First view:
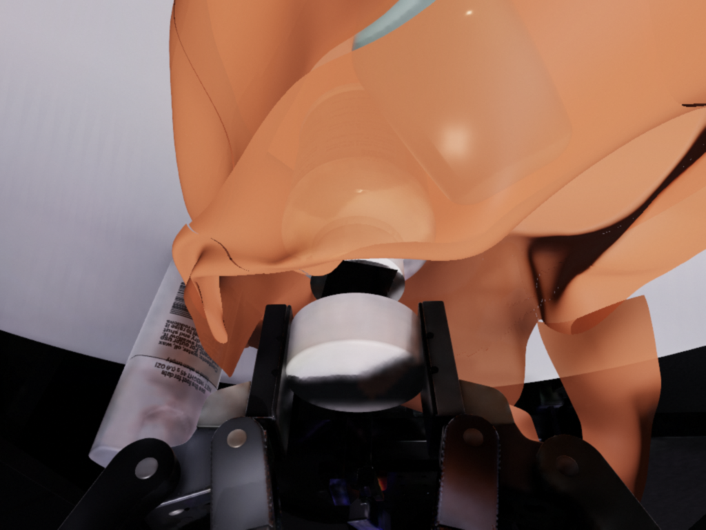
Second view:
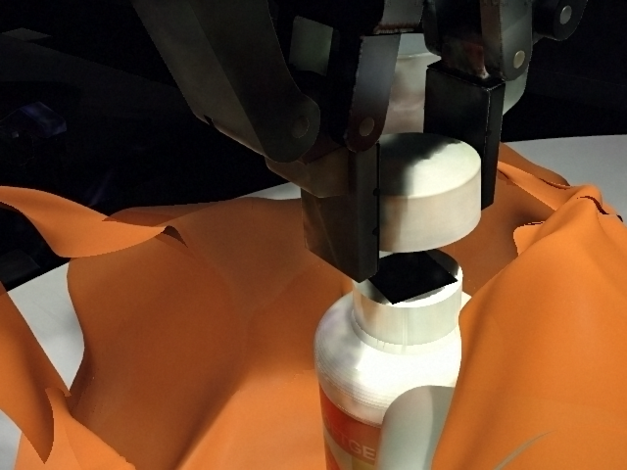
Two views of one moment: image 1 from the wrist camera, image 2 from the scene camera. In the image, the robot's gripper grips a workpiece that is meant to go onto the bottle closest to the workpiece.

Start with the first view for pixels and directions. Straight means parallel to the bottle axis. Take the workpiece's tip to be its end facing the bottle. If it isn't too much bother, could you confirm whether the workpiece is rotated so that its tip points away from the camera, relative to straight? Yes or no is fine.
No
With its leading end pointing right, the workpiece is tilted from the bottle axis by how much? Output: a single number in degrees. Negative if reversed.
0
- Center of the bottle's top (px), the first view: x=357, y=285
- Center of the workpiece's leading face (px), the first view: x=356, y=334
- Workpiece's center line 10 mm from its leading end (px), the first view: x=356, y=364
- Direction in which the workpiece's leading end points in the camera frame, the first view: [0.02, -0.74, 0.67]
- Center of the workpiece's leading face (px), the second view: x=405, y=213
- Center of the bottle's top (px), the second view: x=406, y=273
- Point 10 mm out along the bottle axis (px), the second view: x=406, y=243
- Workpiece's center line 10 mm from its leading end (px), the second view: x=403, y=180
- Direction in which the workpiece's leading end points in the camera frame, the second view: [0.11, 0.86, 0.49]
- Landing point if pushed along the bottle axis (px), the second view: x=406, y=273
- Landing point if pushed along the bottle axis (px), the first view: x=357, y=286
